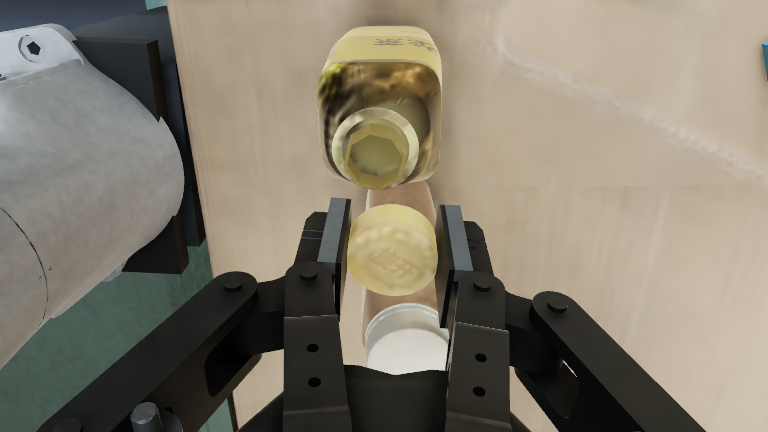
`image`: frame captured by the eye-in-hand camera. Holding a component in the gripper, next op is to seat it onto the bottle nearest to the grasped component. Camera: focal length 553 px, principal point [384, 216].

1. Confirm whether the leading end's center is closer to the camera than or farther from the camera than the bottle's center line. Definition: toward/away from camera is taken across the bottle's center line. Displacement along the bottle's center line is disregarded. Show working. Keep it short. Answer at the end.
Leading end at [391, 238], bottle at [374, 161]
Gap along the axis ≈ 36.0 mm
Pushed straight on, it lands at [393, 195]
Its miss has a component of 32.0 px farther from the camera
Scale that way ≈ 2.35 px/mm
Offset = 32.0 / 2.35 = 13.6 mm
Final answer: Farther
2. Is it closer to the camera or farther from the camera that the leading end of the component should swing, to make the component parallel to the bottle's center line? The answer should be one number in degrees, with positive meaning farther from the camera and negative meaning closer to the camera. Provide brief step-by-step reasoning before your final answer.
If it were straight, the component would be seen about 29° from end-on
It's seen about 36° from end-on
Its rear end leans 36 - 29 = 7° farther from the camera, so its leading end points closer to the camera
Final answer: 7
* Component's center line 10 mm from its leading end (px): [390, 256]
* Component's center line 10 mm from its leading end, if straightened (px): [390, 253]
